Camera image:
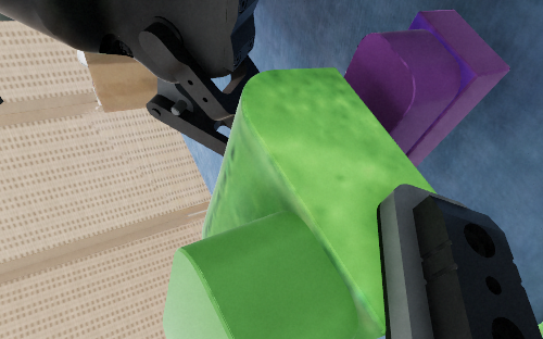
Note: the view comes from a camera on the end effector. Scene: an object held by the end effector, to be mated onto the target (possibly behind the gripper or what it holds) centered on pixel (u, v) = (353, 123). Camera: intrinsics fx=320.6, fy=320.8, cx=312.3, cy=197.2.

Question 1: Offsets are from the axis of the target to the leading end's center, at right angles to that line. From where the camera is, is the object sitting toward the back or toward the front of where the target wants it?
front
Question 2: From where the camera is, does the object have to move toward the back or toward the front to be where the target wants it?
back
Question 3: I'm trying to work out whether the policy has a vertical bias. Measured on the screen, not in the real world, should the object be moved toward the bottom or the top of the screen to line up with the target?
Top
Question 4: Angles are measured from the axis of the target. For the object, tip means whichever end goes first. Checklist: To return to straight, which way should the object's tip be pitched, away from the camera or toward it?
The tip should be pitched 9.2° toward the camera.
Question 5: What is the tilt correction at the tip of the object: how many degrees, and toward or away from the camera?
9.2° toward the camera
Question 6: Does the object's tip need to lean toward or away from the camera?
It needs to lean toward the camera.
